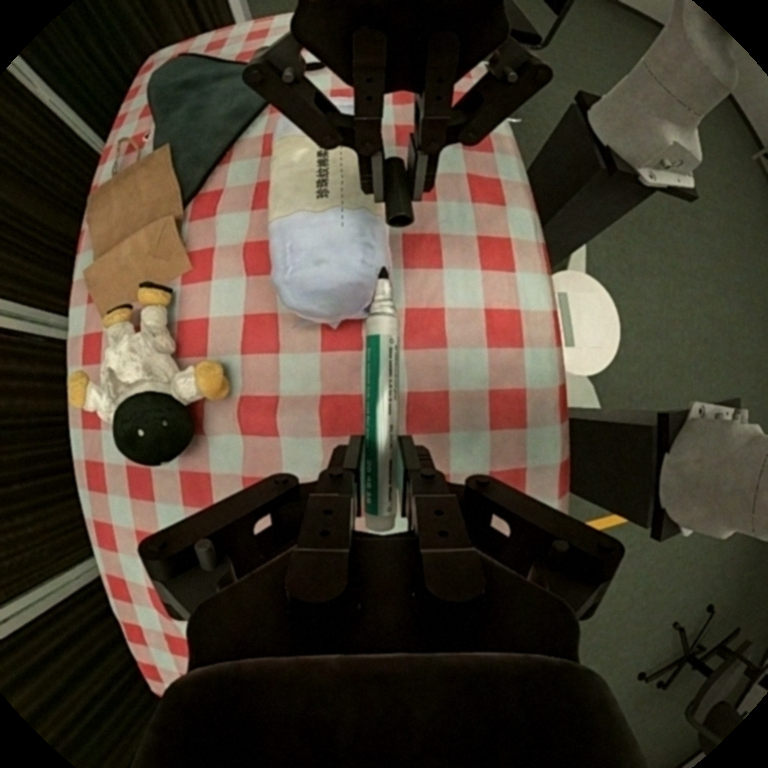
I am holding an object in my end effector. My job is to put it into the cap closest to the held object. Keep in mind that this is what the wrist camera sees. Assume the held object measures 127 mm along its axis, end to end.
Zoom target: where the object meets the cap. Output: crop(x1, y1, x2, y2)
crop(250, 150, 450, 350)
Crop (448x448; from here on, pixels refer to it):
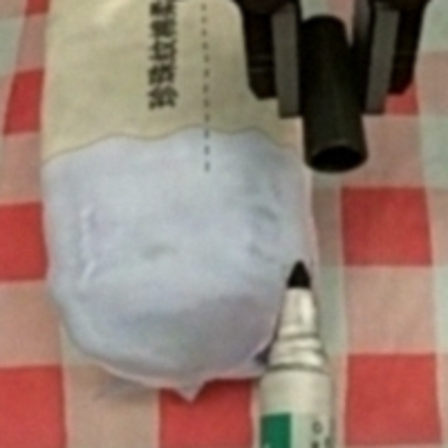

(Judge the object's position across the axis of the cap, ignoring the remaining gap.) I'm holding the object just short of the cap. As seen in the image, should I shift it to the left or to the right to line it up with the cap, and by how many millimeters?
To the right, 10.8 mm

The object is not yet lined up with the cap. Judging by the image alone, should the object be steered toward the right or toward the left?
Toward the right

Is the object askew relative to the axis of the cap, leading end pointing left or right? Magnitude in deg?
5° right

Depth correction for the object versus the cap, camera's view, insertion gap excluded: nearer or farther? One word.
farther

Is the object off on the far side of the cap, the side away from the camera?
No

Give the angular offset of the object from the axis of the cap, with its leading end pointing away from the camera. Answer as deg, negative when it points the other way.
1
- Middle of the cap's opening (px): (336, 159)
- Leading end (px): (299, 261)
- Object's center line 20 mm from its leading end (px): (298, 348)
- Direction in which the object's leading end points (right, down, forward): [0.01, -1.00, 0.03]
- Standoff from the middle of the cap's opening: 32.9 mm
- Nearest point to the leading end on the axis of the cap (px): (348, 279)
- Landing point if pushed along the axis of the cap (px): (288, 135)
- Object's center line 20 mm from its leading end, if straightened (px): (306, 348)
